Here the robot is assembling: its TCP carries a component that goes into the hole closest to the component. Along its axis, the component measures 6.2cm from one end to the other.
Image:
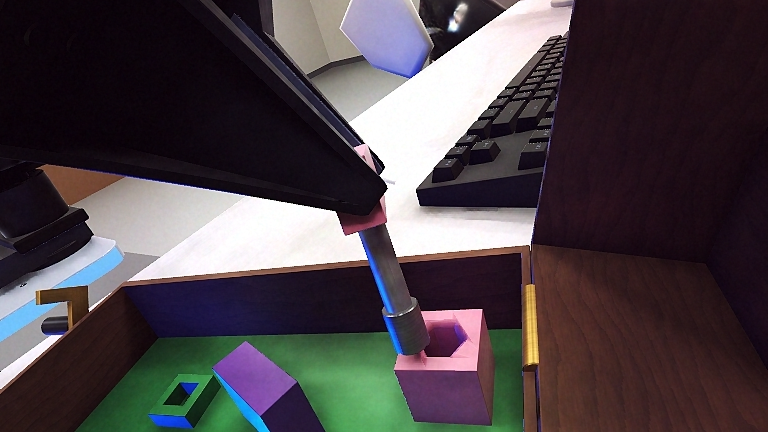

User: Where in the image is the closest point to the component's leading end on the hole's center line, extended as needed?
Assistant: (436, 326)
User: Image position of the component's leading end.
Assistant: (412, 344)
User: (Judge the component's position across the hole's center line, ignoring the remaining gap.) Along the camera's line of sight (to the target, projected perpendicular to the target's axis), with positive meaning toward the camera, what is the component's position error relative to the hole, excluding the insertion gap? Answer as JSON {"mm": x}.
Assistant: {"mm": 4.2}
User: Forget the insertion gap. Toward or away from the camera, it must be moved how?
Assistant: Away from the camera
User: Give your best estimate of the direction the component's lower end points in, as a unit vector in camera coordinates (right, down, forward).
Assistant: [0.31, 0.92, 0.25]
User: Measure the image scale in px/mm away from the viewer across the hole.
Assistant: 2.2
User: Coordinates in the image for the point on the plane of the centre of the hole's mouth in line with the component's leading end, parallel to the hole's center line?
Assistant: (416, 355)
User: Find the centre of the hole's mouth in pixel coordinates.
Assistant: (439, 337)
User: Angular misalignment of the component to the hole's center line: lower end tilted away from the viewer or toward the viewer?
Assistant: Toward
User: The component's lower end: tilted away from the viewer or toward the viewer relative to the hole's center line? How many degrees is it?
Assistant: 12° toward
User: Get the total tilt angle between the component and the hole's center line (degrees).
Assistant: 13
